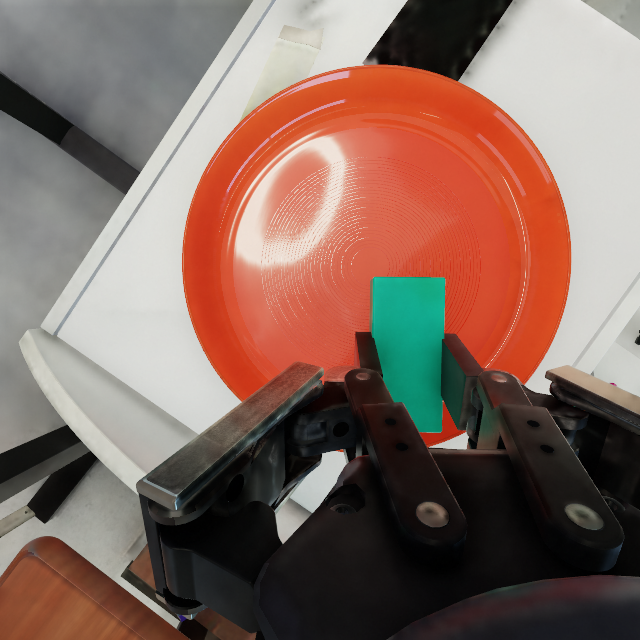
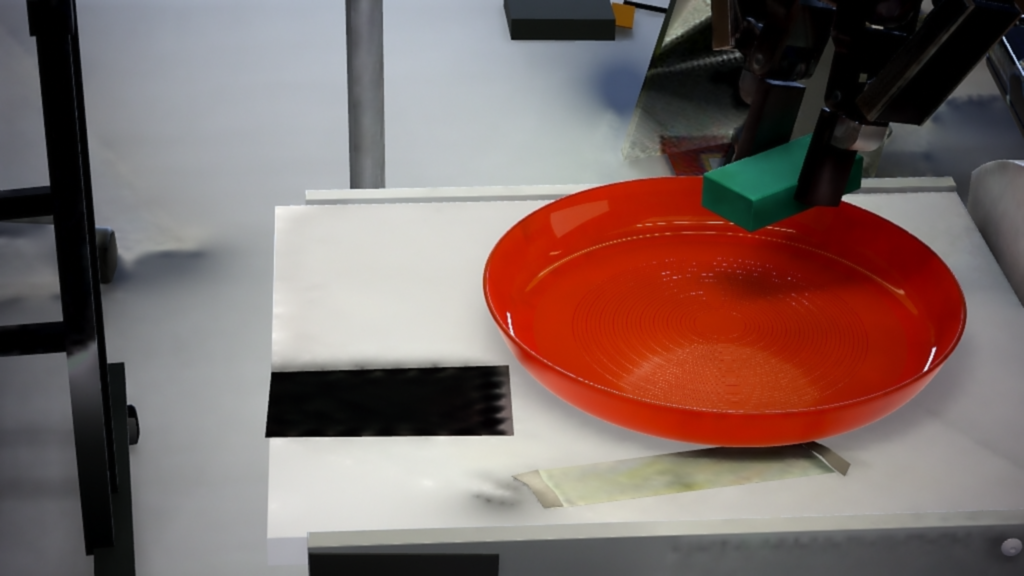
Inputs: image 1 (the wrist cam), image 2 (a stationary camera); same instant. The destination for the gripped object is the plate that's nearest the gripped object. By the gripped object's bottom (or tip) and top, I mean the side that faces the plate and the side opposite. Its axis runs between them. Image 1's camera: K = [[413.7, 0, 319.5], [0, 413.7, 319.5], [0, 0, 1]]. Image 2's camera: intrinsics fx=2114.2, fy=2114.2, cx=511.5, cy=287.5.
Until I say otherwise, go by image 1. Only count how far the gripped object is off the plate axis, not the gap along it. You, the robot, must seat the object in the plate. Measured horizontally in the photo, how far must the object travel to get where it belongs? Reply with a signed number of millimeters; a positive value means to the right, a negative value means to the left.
-10 mm
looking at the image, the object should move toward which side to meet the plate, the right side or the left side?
the left side
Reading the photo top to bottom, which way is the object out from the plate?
Toward the bottom
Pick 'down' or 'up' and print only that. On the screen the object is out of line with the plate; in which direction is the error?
down
